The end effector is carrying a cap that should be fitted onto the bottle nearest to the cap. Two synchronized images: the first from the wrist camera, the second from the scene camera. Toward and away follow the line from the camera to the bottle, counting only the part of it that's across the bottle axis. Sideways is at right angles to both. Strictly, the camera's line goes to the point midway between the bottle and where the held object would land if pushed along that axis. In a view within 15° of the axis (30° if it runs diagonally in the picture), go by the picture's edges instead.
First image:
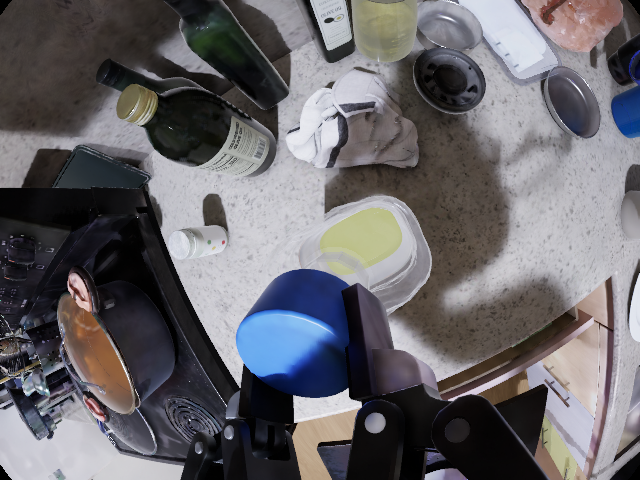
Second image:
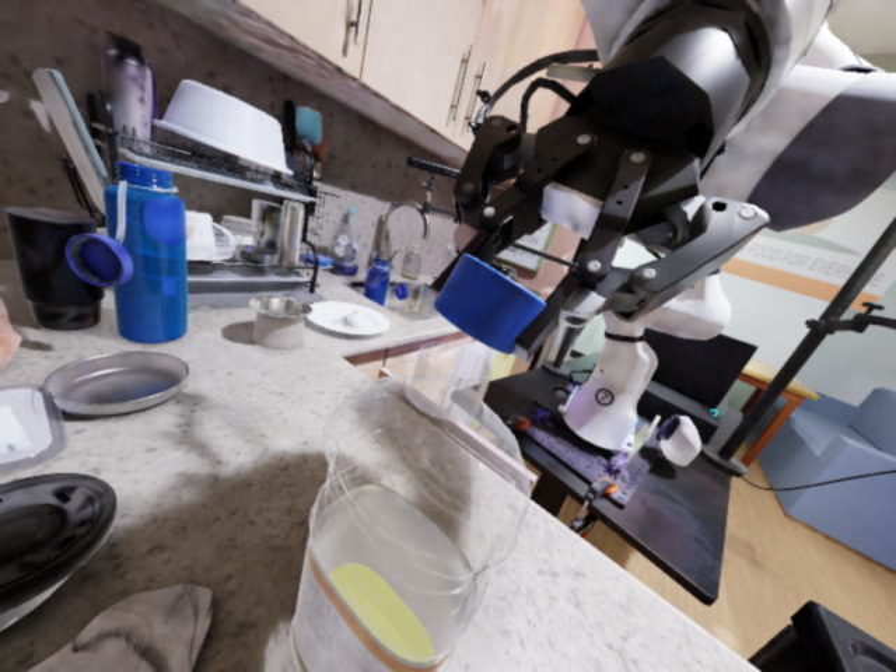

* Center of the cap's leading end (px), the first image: [313, 314]
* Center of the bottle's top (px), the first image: [328, 297]
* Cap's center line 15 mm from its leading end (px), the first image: [303, 339]
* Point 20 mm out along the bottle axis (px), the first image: [319, 313]
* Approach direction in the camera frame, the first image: [0.20, -0.10, 0.97]
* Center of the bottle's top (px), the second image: [456, 359]
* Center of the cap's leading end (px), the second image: [472, 329]
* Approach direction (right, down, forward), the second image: [-0.27, 0.90, 0.34]
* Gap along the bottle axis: 1.7 cm
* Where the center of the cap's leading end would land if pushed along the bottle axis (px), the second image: [461, 362]
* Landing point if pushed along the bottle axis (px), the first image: [322, 300]

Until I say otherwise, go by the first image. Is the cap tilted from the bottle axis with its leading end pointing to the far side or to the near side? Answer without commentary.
Near side

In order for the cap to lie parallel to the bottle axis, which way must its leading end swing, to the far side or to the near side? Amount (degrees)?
16 deg to the far side

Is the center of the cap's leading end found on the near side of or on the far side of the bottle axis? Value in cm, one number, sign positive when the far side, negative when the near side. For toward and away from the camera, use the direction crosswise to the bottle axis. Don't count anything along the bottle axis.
0.3

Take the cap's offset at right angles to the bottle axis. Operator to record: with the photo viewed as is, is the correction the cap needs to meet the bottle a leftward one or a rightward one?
Rightward

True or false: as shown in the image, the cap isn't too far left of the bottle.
False
